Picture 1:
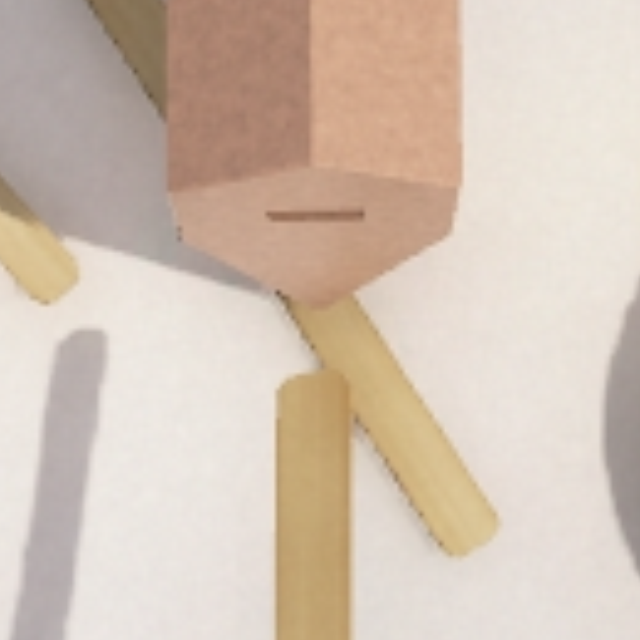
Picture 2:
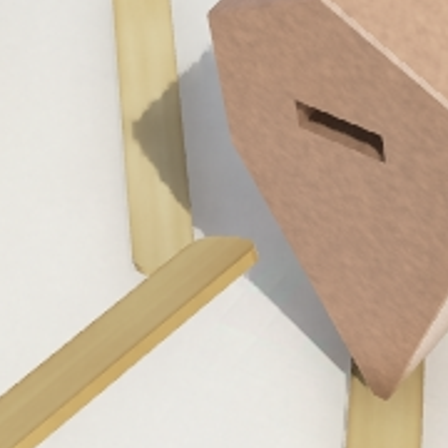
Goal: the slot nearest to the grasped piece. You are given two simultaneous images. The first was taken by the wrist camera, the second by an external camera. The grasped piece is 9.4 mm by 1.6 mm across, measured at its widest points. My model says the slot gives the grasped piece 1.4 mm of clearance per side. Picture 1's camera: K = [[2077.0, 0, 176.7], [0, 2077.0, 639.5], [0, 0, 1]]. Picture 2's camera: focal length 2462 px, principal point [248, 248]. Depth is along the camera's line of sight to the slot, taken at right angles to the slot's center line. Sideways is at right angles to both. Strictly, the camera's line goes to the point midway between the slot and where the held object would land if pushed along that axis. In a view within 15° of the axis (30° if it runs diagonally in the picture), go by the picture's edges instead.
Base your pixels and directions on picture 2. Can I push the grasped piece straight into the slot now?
No. Tilt the grasped piece's back end 6 deg right and 8 deg to the far side, pivoting on its leading end. Twist it 20 deg clockwise, as seen from its back end. Then slide it straight in.
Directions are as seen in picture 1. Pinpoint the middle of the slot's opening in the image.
[314, 215]
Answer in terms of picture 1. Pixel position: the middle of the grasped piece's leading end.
[314, 373]
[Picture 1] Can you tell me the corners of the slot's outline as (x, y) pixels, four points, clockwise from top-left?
[265, 211], [364, 209], [363, 219], [266, 221]
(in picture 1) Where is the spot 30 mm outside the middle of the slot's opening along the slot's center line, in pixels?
[316, 453]
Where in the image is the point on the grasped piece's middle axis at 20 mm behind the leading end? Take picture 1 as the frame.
[313, 527]
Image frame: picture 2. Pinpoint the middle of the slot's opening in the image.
[340, 131]
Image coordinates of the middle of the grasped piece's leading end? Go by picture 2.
[234, 243]
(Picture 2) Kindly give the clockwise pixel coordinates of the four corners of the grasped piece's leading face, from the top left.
[203, 234], [261, 239], [266, 252], [207, 246]
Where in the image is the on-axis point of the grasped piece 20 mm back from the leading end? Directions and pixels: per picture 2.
[117, 339]
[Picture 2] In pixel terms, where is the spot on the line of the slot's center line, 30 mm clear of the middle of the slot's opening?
[180, 303]
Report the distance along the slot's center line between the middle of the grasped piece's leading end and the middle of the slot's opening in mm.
20.0 mm
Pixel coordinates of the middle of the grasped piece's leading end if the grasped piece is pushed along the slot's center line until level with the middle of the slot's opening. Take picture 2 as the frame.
[338, 130]
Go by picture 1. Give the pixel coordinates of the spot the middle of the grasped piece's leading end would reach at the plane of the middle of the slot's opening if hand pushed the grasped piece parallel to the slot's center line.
[313, 215]
